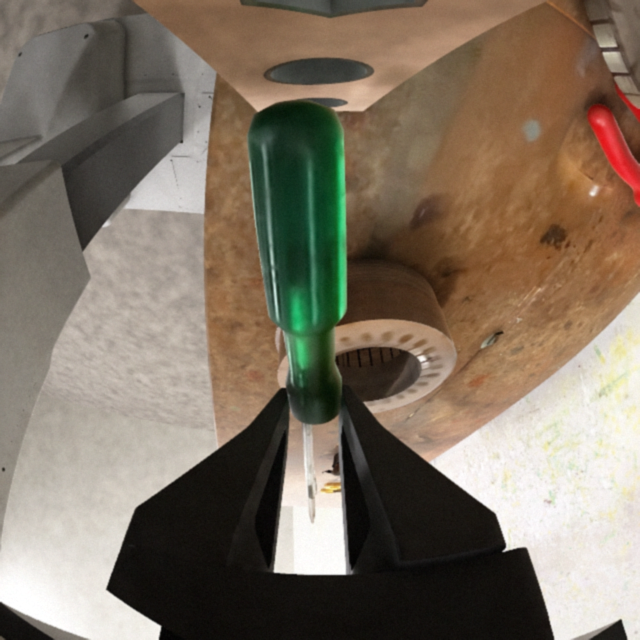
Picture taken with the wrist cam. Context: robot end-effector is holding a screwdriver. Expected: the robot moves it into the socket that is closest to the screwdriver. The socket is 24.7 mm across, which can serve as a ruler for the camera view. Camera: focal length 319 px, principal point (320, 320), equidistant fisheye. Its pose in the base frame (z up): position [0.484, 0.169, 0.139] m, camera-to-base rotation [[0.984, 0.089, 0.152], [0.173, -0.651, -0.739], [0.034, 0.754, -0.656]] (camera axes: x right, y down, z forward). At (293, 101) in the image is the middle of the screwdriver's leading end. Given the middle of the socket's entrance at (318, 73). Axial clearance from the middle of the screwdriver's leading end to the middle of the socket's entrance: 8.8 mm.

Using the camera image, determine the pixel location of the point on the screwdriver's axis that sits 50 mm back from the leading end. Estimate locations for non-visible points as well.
(304, 286)

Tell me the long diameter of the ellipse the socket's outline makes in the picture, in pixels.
96 px

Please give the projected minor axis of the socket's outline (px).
24 px

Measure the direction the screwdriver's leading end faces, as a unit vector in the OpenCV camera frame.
[-0.04, -0.87, -0.50]

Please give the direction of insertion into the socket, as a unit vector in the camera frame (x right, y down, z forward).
[-0.04, -0.87, -0.48]

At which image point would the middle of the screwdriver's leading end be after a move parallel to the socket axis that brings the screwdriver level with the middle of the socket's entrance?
(291, 69)

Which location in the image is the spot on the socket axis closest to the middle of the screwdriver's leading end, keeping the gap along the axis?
(320, 103)

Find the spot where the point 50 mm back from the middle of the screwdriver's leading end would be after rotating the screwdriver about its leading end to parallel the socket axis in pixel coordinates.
(304, 288)

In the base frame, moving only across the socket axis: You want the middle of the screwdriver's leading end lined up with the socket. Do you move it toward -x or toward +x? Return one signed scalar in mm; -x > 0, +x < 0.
-7

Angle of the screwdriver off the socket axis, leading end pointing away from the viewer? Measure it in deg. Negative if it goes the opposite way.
-1

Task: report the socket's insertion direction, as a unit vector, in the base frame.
[-0.19, 0.92, -0.34]

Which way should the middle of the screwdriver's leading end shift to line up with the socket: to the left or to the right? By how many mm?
right, 7 mm

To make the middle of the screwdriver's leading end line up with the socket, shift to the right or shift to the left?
right

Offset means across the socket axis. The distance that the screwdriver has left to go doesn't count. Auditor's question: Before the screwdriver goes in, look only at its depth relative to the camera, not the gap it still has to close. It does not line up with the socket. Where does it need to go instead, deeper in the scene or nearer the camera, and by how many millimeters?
Deeper in the scene, 6 mm

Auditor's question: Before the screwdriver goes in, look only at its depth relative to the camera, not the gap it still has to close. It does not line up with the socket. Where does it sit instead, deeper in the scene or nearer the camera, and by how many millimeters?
Nearer the camera, 6 mm

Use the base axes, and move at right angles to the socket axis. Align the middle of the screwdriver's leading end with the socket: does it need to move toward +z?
no

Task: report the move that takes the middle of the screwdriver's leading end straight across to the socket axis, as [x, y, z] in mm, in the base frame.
[6.9, -0.5, -5.3]

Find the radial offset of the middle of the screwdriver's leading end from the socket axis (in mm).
9 mm
